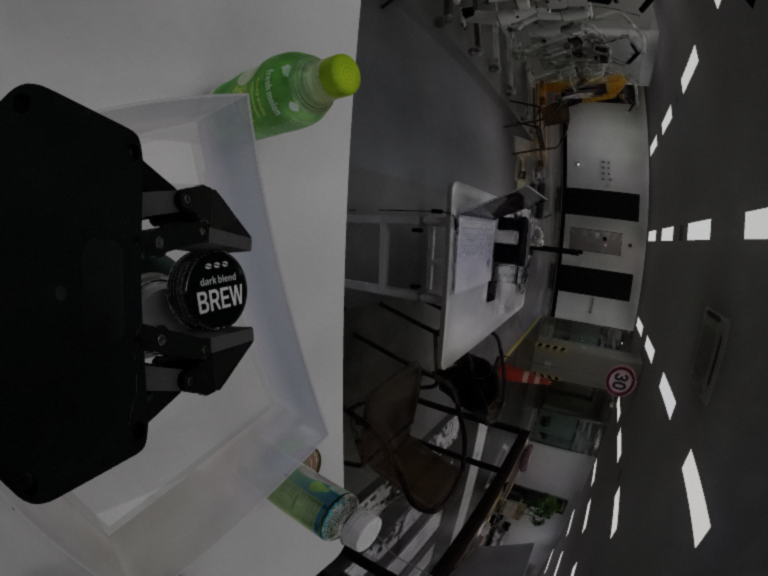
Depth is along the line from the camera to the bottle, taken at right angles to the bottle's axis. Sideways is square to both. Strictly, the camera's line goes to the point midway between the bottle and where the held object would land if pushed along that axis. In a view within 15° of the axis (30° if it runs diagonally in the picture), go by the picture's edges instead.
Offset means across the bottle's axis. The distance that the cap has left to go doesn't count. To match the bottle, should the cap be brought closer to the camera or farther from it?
Closer
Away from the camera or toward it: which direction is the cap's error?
Away from the camera.
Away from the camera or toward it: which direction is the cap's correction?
Toward the camera.
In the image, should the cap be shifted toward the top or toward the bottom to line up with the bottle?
Toward the bottom
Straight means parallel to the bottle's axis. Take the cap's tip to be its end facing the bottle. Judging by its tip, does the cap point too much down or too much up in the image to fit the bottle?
down
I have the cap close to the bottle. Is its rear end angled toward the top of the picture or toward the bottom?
Top
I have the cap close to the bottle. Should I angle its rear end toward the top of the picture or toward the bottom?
Bottom
